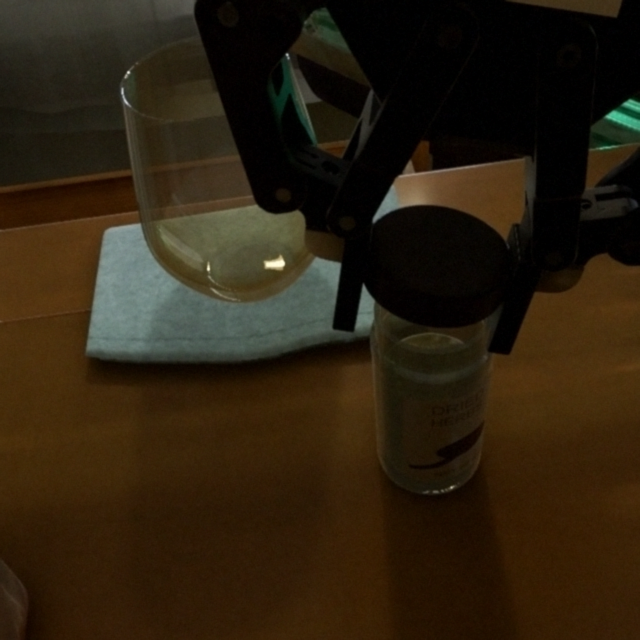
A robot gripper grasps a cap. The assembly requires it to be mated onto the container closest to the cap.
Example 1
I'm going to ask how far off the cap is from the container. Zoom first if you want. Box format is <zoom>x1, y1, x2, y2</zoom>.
<zoom>320, 170, 520, 370</zoom>
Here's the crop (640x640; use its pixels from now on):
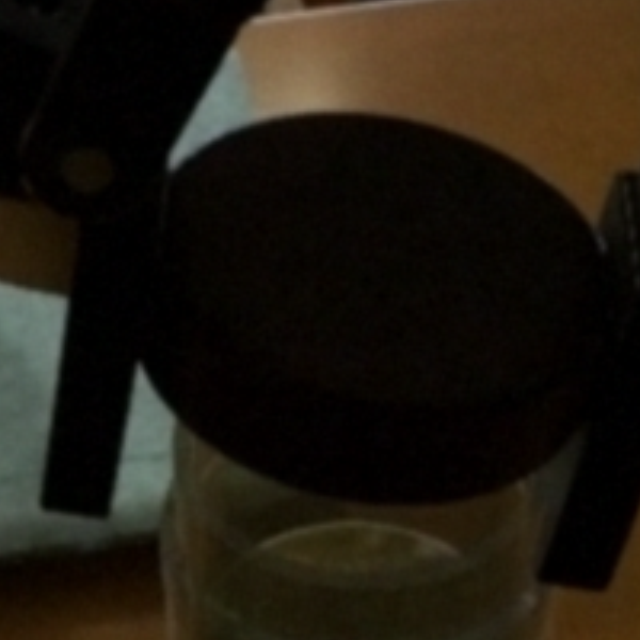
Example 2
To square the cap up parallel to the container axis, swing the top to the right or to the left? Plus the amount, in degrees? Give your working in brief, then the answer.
Leading end at [357, 344]
10 mm back along its center line: [378, 264]
If it were straight, that would be at [360, 267]
The difference has a component of 18.2 px to the right
At about 10.87 px/mm, that's 18.2 / 10.87 = 1.7 mm
Its top leans asin(1.7 / 10) = 10° that way, so its leading end points to the left
Answer: 10 degrees left
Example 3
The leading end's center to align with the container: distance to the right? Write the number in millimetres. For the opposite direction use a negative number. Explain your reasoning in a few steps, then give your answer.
Leading end at [357, 344], container at [362, 442]
Gap along the axis ≈ 13.6 mm
Pushed straight on, it lands at [354, 441]
Its miss has a component of 7.8 px to the left
Scale that way ≈ 10.04 px/mm
Offset = 7.8 / 10.04 = 0.8 mm
Answer: 0.8
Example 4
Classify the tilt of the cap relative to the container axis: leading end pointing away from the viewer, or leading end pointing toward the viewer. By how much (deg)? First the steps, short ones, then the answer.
Leading end at [357, 344]
10 mm back along its center line: [378, 264]
If it were straight, that would be at [360, 267]
The difference has a component of 4.7 px away from the viewer
At about 7.25 px/mm, that's 4.7 / 7.25 = 0.6 mm
Its top leans asin(0.6 / 10) = 3° that way, so its leading end points toward the viewer
Answer: 3 degrees toward
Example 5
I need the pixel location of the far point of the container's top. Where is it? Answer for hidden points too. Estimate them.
[366, 309]
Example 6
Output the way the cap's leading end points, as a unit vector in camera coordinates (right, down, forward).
[-0.08, 0.70, 0.71]
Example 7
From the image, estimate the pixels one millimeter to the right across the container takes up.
10.0
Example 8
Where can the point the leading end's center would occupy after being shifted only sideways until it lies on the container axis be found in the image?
[365, 345]
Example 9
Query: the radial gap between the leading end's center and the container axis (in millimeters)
0.8
